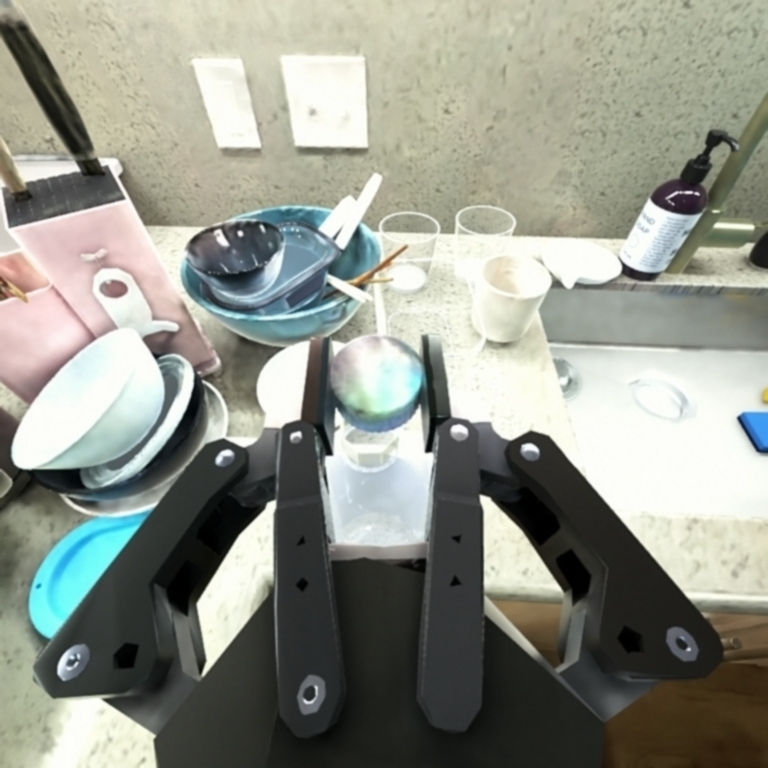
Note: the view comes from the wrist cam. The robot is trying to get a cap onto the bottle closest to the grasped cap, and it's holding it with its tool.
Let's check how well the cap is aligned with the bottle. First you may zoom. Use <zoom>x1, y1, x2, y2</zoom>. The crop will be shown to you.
<zoom>300, 360, 470, 530</zoom>
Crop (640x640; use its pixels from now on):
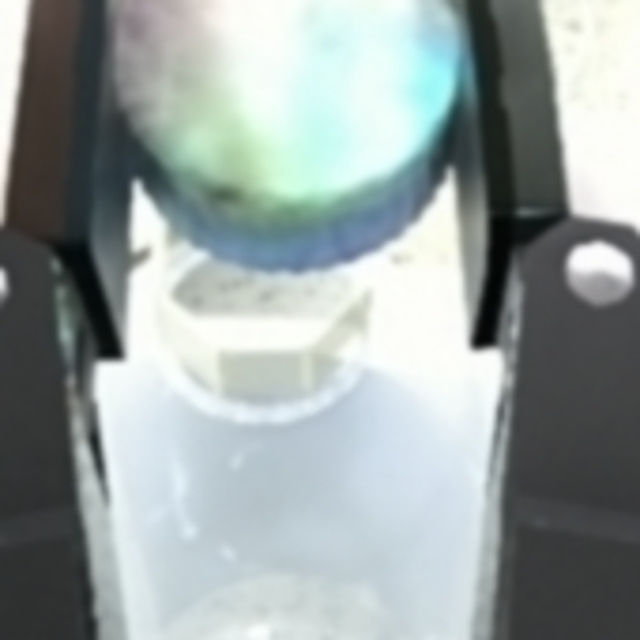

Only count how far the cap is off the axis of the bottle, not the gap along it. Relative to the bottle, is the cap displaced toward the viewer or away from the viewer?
Toward the viewer

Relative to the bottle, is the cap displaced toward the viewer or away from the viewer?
Toward the viewer

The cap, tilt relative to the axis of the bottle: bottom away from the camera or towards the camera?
away

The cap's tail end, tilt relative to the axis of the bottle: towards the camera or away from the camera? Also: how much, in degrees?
9 deg towards

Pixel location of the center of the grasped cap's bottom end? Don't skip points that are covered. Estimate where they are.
(291, 121)

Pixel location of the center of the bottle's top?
(260, 251)

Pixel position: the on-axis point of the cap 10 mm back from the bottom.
(290, 71)

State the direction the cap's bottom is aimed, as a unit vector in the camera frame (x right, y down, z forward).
[-0.01, 0.50, 0.87]

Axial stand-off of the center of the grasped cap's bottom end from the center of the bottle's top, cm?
3.4 cm

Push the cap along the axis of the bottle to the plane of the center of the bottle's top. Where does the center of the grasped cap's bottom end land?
(295, 294)
